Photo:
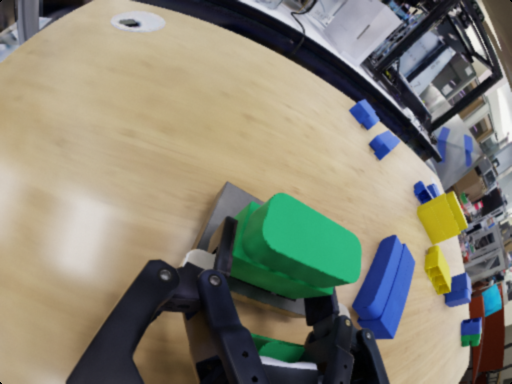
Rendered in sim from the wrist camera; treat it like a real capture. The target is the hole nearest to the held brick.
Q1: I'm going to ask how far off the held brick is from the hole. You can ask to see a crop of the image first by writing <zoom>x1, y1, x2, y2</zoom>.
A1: <zoom>120, 150, 330, 360</zoom>
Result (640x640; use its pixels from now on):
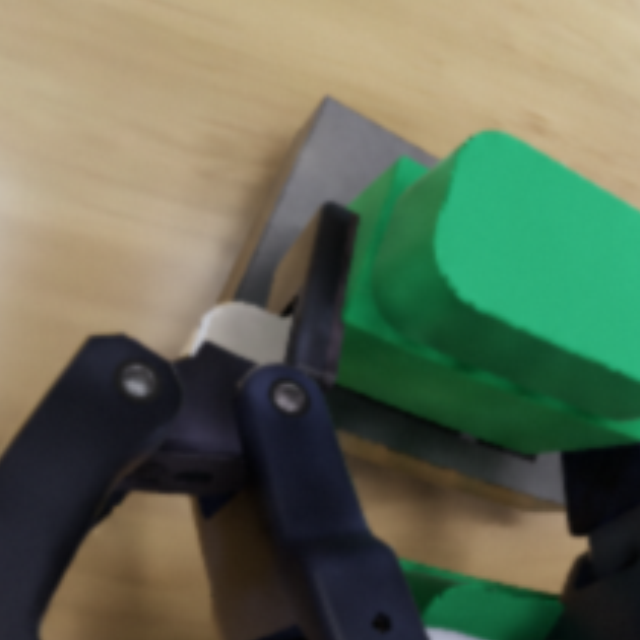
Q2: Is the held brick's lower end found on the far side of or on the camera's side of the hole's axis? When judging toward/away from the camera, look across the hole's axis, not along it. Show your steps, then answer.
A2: Leading end at (430, 346), hole at (439, 353)
Gap along the axis ≈ 3.2 mm
Pushed straight in, it lands at (423, 348)
Its miss has a component of 14.5 px towards the camera
Scale that way ≈ 3.86 px/mm
Offset = 14.5 / 3.86 = 3.8 mm
Answer: Camera's side
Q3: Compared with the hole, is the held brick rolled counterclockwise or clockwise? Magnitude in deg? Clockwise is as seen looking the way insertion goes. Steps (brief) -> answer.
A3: Across its leading end, its midline runs from (410, 413) to (447, 284)
Matched to the hole, that would run from (410, 413) to (448, 284)
So it's rolled about 0°
Answer: 0°
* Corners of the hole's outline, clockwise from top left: (336, 227), (562, 338), (535, 463), (283, 364)
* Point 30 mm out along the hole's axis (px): (519, 327)
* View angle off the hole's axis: 31°
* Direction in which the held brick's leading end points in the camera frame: [-0.46, 0.44, 0.78]
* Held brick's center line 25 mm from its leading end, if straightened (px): (495, 324)
